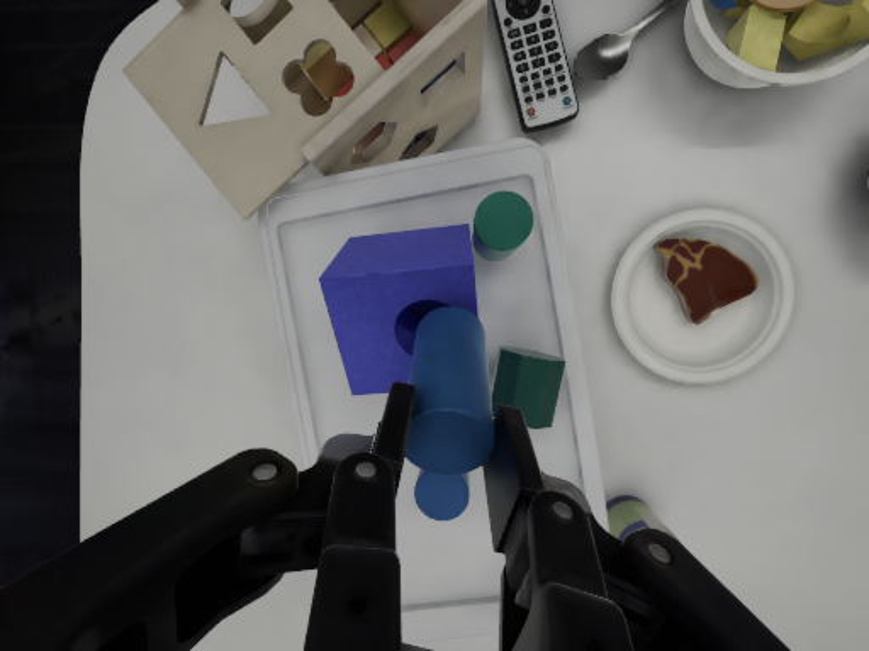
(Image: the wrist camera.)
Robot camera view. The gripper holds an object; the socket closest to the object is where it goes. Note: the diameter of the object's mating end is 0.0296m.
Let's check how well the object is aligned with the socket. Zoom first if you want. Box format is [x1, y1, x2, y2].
[330, 310, 570, 550]
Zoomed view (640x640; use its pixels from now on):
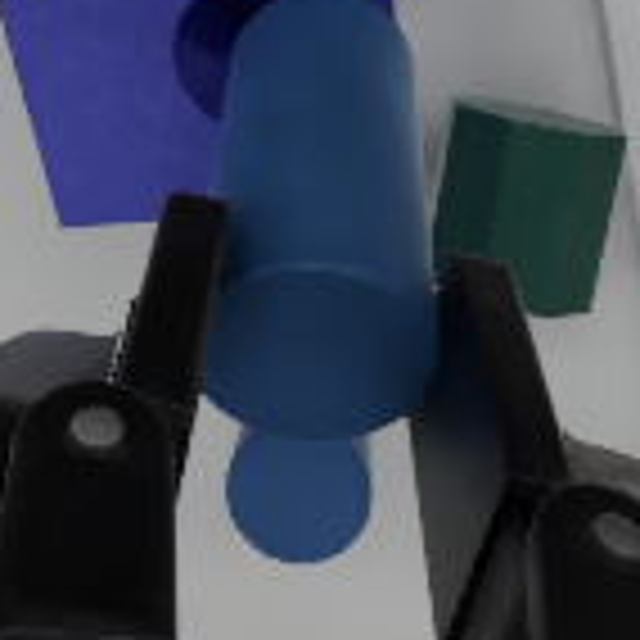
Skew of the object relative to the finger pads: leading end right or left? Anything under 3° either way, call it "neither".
neither
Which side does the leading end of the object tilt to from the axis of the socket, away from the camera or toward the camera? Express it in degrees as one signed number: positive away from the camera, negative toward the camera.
-3.4
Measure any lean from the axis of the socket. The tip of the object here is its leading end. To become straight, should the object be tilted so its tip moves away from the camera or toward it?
It should be tilted so its tip moves away from the camera.
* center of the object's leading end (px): (322, 68)
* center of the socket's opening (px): (265, 56)
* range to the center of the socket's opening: 17.8 cm
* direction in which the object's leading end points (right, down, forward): [0.05, -0.54, 0.84]
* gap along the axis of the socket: 3.8 mm
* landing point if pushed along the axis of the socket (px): (322, 56)
